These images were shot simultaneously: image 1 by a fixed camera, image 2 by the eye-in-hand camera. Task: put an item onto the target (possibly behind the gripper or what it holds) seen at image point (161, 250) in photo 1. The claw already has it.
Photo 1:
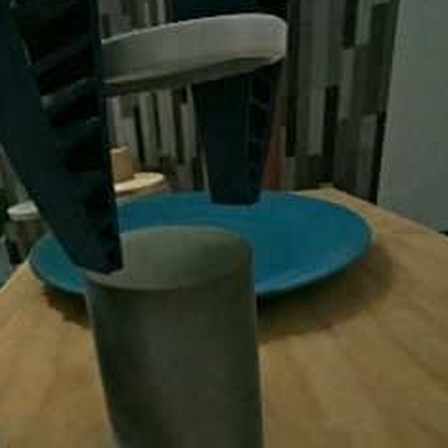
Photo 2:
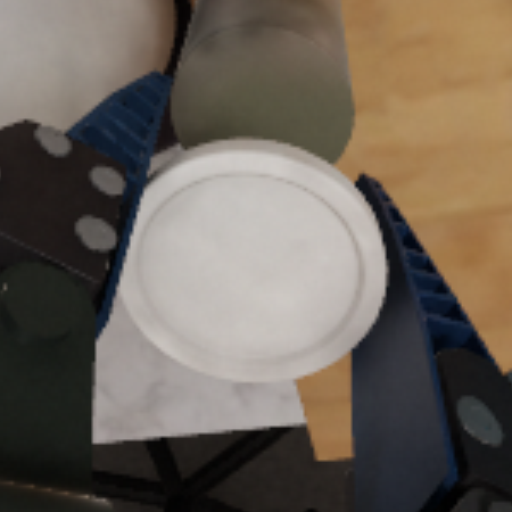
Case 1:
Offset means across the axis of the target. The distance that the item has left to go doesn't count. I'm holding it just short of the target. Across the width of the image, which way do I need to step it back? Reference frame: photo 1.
To the left.
